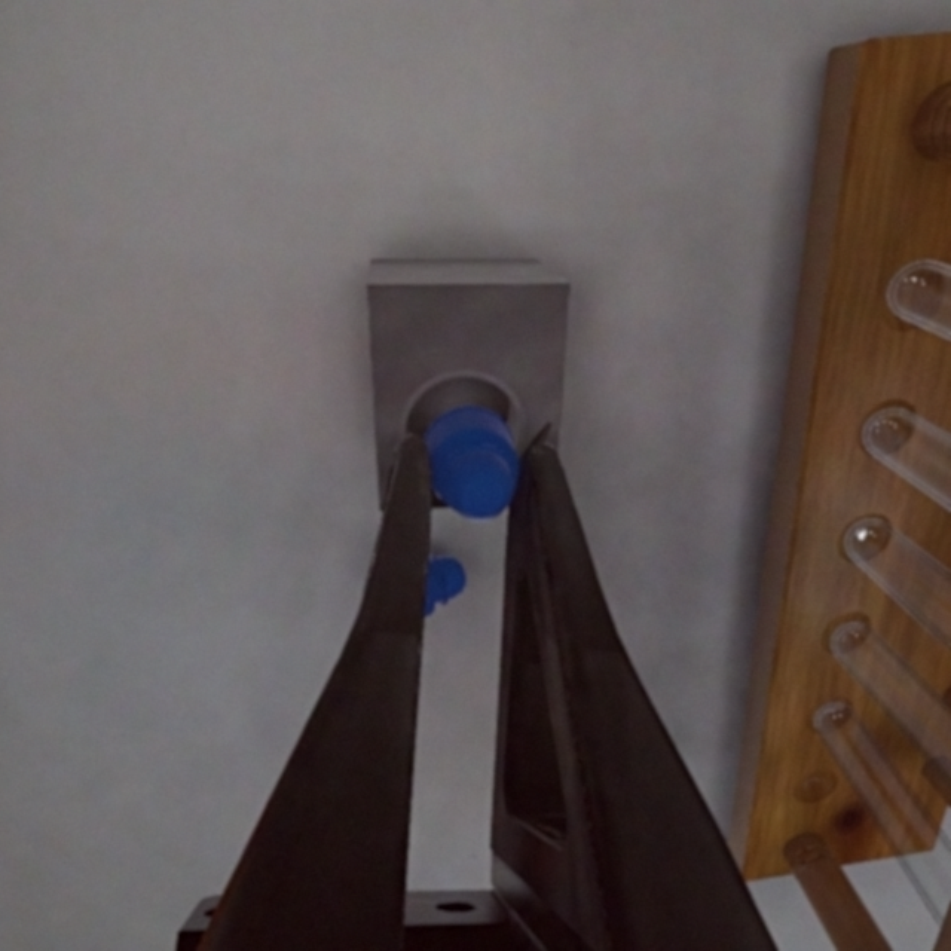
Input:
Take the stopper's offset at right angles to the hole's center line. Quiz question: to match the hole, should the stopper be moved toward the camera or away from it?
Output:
Toward it
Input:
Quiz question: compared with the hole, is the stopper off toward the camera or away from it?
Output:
Away from it
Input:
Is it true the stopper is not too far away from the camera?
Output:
No
